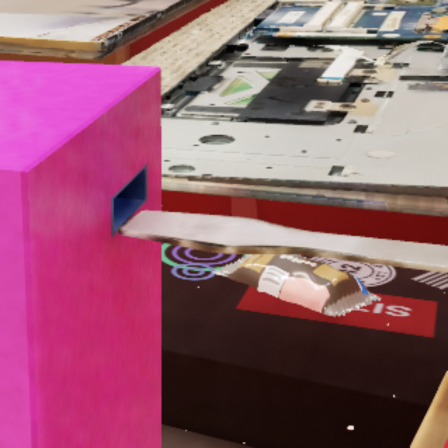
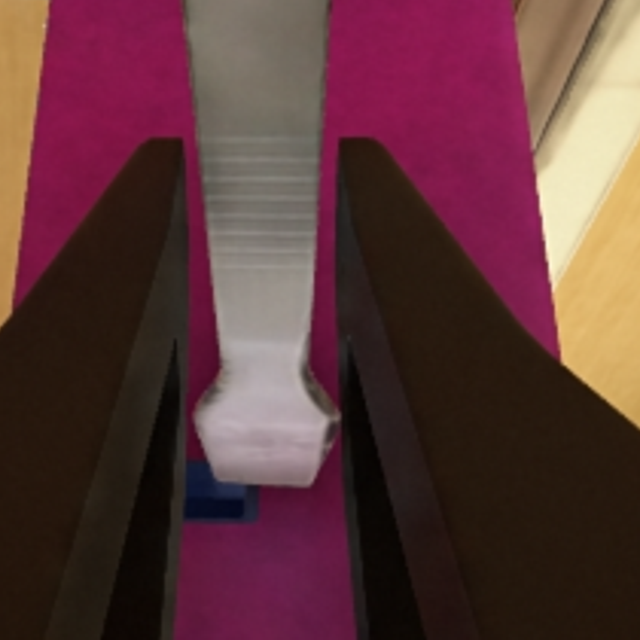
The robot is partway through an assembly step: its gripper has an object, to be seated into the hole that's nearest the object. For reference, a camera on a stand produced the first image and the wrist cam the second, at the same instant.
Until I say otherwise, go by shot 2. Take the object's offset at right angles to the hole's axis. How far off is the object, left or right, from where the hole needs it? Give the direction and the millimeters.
10.6 mm right
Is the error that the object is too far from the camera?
No
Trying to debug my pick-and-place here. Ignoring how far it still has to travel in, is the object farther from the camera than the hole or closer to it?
Closer
